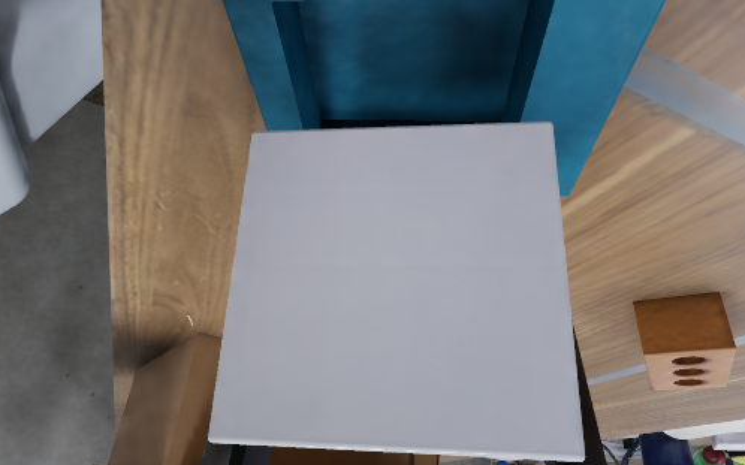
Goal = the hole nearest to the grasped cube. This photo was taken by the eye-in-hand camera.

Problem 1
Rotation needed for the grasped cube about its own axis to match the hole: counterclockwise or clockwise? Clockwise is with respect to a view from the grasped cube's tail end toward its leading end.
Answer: Clockwise
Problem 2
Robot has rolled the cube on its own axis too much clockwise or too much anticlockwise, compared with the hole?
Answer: anticlockwise
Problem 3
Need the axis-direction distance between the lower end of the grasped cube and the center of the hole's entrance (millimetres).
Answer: 33.3 mm
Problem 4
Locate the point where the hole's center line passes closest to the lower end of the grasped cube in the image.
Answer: (405, 191)
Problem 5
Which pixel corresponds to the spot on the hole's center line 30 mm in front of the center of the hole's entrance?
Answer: (405, 182)
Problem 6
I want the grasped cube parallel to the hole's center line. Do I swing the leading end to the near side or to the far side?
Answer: Far side
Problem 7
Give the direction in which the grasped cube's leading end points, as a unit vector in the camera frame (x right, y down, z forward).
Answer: [0.04, -0.94, 0.35]
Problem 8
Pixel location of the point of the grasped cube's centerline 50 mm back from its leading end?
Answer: (401, 379)
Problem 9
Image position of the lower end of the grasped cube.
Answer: (405, 191)
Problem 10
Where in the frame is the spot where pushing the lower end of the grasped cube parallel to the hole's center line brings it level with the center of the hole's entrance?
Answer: (408, 102)
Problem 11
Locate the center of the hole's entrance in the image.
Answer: (408, 102)
